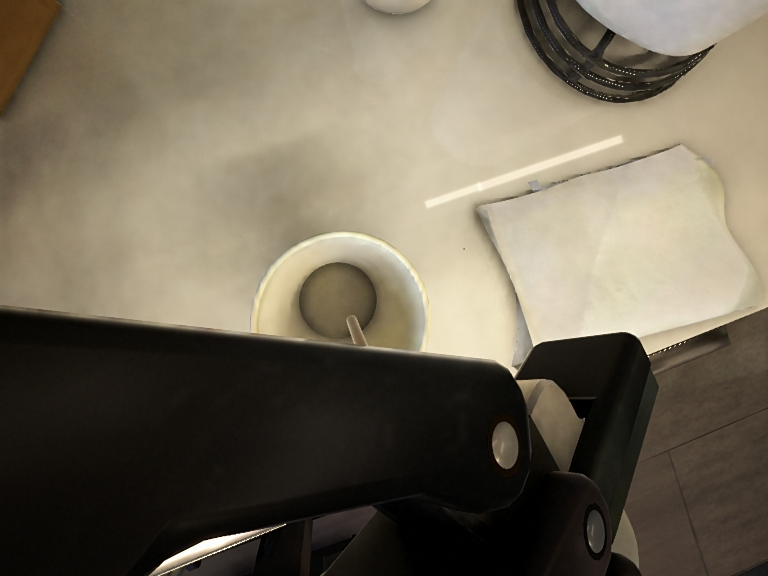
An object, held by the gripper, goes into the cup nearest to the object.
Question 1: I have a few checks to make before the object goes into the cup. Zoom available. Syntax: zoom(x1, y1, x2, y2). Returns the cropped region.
zoom(170, 150, 480, 460)
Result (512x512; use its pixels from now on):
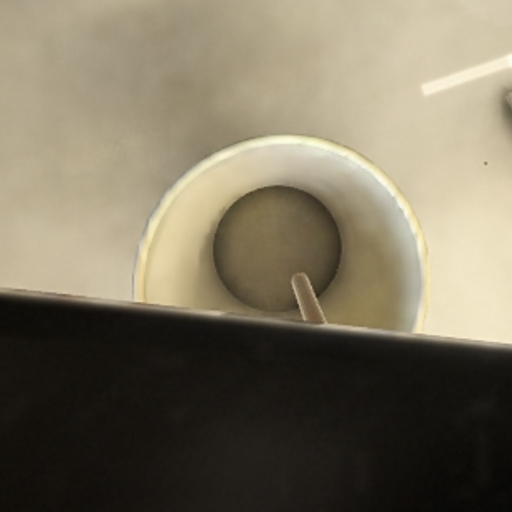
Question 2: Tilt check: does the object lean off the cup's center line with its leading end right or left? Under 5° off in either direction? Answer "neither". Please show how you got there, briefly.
Leading end at (299, 279)
30 mm back along its center line: (309, 307)
If it were straight, that would be at (305, 294)
The difference has a component of 4.5 px right
At about 3.98 px/mm, that's 4.5 / 3.98 = 1.1 mm
Its back end leans asin(1.1 / 30) = 2° that way, so its leading end points left
Answer: neither
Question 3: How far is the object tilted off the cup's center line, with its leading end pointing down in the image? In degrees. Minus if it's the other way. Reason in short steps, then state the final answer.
Leading end at (299, 279)
30 mm back along its center line: (309, 307)
If it were straight, that would be at (305, 294)
The difference has a component of 13.9 px down in the image
At about 3.95 px/mm, that's 13.9 / 3.95 = 3.5 mm
Its back end leans asin(3.5 / 30) = 7° that way, so its leading end points up in the image
Answer: -7
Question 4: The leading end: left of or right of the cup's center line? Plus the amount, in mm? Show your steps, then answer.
Leading end at (299, 279), cup at (284, 282)
Gap along the axis ≈ 5.7 mm
Pushed straight in, it lands at (298, 277)
Its miss has a component of 13.8 px right
Scale that way ≈ 3.36 px/mm
Offset = 13.8 / 3.36 = 4.1 mm
Answer: Right, 4.1 mm
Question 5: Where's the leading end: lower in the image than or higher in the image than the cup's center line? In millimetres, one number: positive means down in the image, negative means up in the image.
-1.5
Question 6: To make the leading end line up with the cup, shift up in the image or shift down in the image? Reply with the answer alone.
Down
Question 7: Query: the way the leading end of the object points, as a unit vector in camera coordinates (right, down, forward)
[-0.16, -0.17, 0.97]
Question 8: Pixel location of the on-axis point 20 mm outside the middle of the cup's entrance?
(286, 291)
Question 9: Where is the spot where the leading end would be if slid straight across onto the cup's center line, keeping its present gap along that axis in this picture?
(285, 285)
